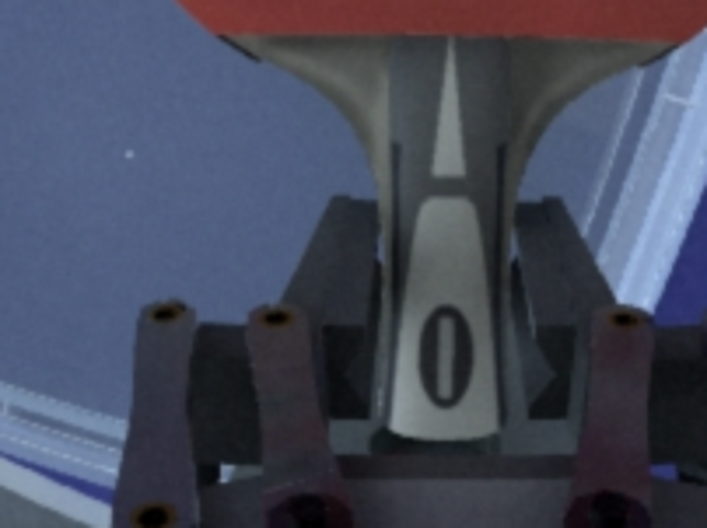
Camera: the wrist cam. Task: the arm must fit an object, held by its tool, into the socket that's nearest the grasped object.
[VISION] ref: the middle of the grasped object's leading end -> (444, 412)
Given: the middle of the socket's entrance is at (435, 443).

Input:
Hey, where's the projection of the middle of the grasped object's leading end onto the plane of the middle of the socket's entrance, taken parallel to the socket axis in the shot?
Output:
(444, 447)
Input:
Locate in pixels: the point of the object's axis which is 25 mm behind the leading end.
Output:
(445, 333)
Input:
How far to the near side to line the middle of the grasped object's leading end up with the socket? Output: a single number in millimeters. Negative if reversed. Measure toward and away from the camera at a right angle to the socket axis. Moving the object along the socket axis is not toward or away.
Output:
-1.6
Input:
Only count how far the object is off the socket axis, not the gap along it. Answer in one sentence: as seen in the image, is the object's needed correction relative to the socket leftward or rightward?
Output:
Its needed correction is leftward.
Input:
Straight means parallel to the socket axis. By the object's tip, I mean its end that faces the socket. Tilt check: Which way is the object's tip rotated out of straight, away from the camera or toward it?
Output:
The tip is rotated 4° away from the camera.
